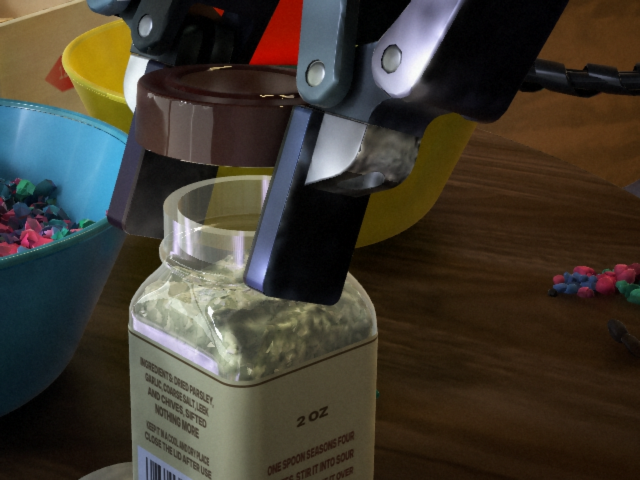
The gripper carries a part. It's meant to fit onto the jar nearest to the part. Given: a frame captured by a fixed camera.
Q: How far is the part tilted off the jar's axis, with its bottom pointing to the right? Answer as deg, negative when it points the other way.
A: -2.5
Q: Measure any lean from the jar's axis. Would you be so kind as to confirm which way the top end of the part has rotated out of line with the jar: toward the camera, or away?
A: Away
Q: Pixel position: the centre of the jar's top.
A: [252, 204]
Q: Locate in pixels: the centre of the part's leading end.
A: [242, 141]
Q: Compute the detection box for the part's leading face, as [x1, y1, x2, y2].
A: [135, 117, 349, 168]
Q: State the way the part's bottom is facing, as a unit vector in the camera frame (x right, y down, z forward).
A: [-0.05, 0.96, 0.29]
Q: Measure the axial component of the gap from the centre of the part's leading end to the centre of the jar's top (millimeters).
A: 13.9 mm
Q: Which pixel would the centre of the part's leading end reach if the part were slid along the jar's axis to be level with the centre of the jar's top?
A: [242, 204]
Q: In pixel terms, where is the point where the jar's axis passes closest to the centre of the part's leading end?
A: [252, 141]
